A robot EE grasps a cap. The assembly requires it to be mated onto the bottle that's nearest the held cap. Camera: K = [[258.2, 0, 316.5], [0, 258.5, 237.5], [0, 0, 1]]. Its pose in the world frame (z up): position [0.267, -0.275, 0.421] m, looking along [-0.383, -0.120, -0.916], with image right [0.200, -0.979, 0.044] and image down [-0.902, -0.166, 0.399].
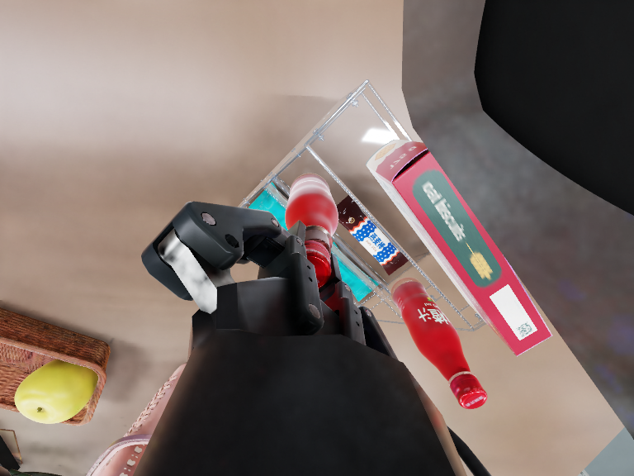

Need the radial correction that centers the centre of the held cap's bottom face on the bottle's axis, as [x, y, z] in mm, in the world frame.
[0.8, -3.7, 0.0]

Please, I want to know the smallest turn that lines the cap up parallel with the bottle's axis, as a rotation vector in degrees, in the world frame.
[2, 0, 0]

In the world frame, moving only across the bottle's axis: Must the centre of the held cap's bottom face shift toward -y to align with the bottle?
Yes

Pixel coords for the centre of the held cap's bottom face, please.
[309, 259]

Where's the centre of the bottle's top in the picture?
[314, 253]

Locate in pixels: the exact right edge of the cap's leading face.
[329, 258]

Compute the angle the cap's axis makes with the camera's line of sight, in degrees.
27.7

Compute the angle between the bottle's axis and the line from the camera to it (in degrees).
27.1

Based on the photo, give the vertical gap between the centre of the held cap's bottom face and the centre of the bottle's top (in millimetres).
7.4

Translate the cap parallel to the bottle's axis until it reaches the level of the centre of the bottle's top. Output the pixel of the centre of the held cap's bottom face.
[308, 254]

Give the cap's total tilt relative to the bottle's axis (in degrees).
2.3

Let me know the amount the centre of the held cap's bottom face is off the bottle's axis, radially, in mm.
3.8
